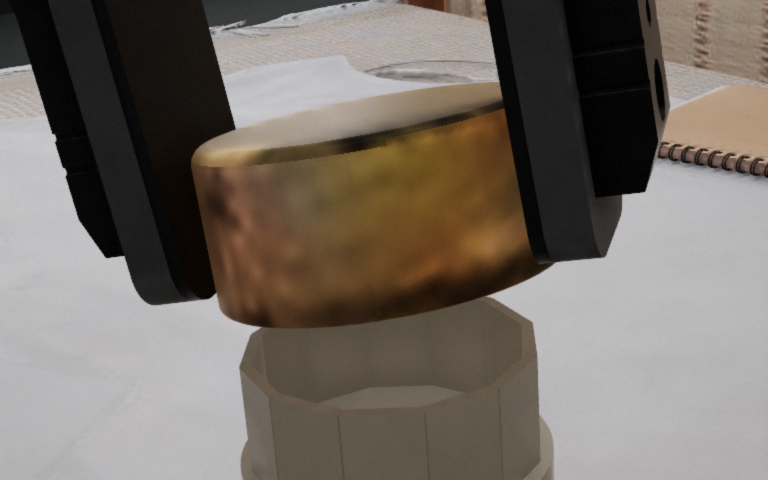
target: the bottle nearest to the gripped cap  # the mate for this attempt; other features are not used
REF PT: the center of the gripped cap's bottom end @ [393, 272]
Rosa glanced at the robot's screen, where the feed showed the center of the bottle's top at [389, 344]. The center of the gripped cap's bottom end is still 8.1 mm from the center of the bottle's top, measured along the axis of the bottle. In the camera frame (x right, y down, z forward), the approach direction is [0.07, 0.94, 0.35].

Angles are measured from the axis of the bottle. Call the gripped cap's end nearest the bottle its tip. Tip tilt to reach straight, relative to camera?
8° away from the camera.
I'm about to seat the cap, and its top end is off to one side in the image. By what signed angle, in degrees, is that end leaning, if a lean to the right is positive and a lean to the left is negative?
-6°
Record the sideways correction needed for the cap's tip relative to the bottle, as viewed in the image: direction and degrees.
Left, 6°
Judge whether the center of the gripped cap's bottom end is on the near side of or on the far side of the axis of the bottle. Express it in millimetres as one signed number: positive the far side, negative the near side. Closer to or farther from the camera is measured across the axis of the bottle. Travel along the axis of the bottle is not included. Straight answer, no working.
+2
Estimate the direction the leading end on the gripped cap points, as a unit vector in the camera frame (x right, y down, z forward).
[0.18, 0.96, 0.21]
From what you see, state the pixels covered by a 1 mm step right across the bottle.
8.6
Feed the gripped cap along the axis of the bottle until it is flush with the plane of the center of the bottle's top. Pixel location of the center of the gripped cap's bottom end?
[397, 336]
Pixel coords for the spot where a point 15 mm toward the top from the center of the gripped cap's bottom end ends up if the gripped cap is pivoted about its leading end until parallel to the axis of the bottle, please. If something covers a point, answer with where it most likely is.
[383, 148]
